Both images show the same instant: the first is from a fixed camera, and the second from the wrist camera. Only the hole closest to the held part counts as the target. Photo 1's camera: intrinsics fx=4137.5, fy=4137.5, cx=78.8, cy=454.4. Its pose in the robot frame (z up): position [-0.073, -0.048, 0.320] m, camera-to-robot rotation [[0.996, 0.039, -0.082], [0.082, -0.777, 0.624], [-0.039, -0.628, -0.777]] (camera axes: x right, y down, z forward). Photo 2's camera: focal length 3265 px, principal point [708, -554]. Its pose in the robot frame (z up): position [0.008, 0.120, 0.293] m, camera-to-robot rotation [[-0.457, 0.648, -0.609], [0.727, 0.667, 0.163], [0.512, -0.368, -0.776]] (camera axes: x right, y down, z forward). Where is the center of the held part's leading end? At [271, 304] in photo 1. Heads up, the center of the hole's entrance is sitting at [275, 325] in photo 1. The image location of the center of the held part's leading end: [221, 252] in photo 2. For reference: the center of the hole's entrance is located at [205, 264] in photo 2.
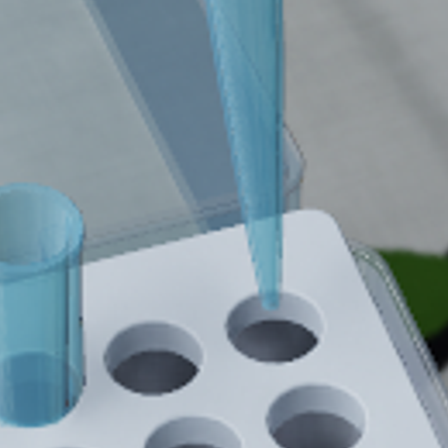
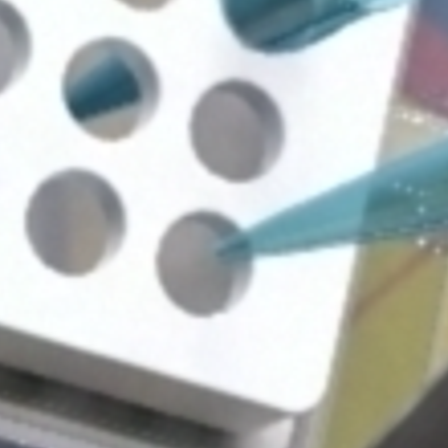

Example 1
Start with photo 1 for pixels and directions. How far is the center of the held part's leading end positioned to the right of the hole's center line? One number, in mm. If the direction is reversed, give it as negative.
-0.4
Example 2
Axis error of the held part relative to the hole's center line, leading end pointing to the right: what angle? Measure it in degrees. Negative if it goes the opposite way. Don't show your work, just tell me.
4
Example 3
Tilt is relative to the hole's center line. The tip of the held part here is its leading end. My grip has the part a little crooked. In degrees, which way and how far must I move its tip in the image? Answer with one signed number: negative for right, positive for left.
4°
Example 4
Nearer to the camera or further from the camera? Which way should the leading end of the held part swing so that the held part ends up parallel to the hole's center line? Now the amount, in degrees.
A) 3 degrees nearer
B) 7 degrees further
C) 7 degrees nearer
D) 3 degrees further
B
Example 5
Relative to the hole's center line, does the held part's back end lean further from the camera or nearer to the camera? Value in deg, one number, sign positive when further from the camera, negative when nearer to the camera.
7
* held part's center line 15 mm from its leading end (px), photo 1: [258, 164]
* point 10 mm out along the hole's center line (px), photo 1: [275, 244]
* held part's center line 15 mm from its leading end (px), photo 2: [330, 219]
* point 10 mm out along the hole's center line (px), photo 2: [259, 240]
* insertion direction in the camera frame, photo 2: [-0.51, 0.37, 0.78]
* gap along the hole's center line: 2.9 mm
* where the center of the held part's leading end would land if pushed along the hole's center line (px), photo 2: [205, 259]
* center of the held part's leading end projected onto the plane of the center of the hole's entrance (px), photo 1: [271, 327]
